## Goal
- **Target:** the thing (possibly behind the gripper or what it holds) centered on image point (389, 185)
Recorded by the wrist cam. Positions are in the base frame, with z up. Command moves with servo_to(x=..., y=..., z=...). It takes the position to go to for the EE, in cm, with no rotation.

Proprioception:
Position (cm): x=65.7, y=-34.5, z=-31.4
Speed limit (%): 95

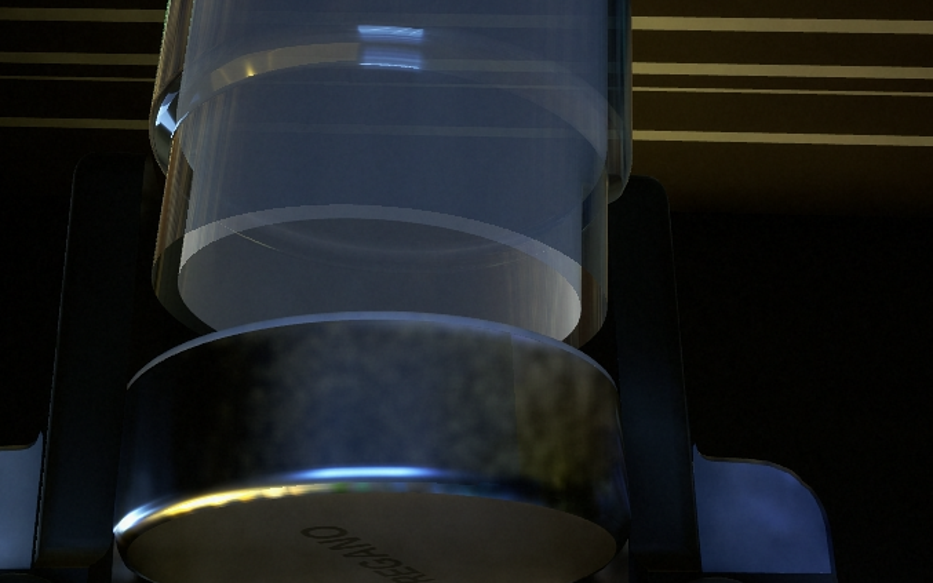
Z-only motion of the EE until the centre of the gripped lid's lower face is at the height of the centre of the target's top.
servo_to(x=65.7, y=-34.5, z=-33.3)
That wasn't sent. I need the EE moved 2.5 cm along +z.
servo_to(x=65.7, y=-34.5, z=-28.9)
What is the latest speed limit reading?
95%
